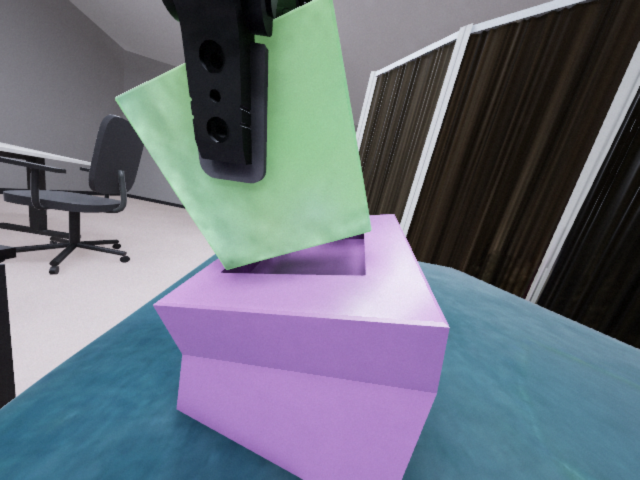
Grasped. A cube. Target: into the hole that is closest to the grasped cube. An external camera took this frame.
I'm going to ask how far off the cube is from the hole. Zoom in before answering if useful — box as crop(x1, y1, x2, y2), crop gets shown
crop(130, 70, 460, 400)
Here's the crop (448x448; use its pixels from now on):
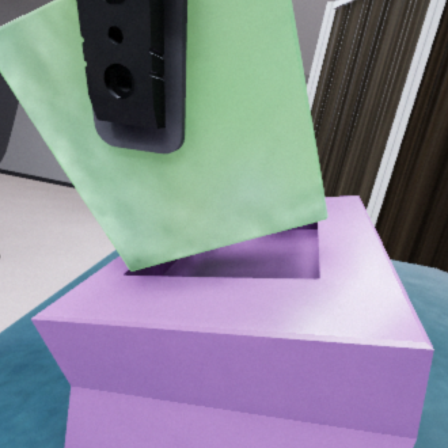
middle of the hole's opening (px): (238, 233)
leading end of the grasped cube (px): (234, 212)
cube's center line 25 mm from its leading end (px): (213, 156)
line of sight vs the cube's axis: 74 degrees
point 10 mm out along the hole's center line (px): (234, 213)
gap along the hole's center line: 10.1 mm
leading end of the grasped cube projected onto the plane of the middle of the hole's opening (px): (238, 233)
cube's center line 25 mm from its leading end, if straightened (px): (224, 154)
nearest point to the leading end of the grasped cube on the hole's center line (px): (234, 212)

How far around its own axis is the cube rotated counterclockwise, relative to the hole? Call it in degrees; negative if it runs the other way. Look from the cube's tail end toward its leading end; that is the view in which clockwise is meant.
10

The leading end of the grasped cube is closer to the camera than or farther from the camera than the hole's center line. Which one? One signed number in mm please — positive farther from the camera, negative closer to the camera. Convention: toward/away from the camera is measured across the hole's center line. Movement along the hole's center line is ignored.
0.5

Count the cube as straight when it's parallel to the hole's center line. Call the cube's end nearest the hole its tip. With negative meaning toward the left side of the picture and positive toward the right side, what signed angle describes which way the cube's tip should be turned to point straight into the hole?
-10°

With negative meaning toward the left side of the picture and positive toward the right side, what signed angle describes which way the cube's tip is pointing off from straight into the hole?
+10°

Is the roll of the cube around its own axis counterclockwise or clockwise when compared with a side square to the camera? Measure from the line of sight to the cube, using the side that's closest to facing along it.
clockwise
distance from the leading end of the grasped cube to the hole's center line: 0.5 mm
